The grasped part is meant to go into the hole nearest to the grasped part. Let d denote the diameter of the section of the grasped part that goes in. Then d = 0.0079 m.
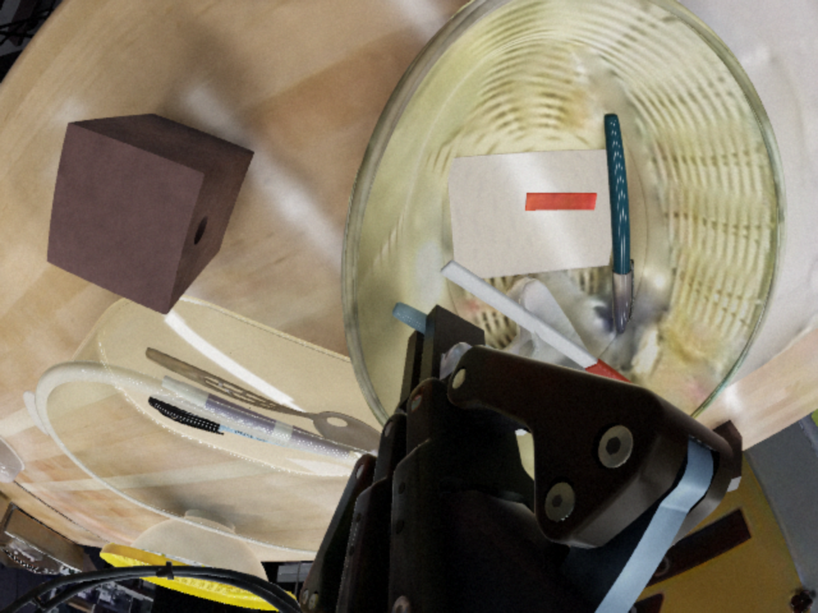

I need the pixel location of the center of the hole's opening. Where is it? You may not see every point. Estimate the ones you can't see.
[201, 229]

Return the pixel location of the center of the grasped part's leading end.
[394, 307]

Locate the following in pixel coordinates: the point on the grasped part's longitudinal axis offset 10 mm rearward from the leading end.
[418, 320]

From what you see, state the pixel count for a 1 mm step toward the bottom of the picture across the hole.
3.1

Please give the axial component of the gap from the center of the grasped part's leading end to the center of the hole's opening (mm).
71.4

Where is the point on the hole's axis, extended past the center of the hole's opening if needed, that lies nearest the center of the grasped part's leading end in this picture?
[396, 308]

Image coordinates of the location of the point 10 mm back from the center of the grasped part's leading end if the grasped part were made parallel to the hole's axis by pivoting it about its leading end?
[418, 317]

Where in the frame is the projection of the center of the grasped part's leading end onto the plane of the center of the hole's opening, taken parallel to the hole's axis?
[202, 230]

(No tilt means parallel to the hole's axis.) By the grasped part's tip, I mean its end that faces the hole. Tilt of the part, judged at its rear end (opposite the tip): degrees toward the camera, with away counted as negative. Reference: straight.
6°

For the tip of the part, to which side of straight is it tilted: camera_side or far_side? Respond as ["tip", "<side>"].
["tip", "far_side"]

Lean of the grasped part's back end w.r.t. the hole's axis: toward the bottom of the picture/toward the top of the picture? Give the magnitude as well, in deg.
7° down

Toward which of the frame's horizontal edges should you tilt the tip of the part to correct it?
Toward the bottom edge
